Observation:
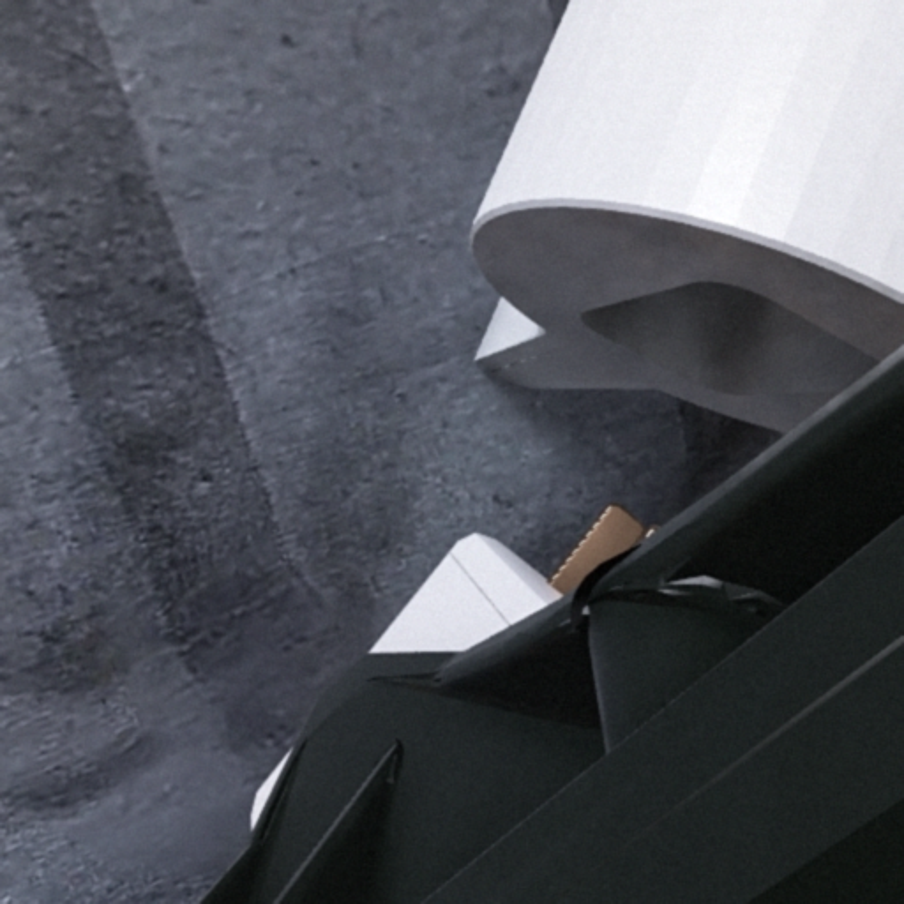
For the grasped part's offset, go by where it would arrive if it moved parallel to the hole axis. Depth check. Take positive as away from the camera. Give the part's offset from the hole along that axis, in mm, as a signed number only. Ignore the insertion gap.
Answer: -6
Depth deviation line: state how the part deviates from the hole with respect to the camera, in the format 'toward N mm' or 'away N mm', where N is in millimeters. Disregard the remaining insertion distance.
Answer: toward 6 mm
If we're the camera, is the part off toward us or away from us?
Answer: toward us
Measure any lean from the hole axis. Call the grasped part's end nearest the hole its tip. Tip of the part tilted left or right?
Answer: Right
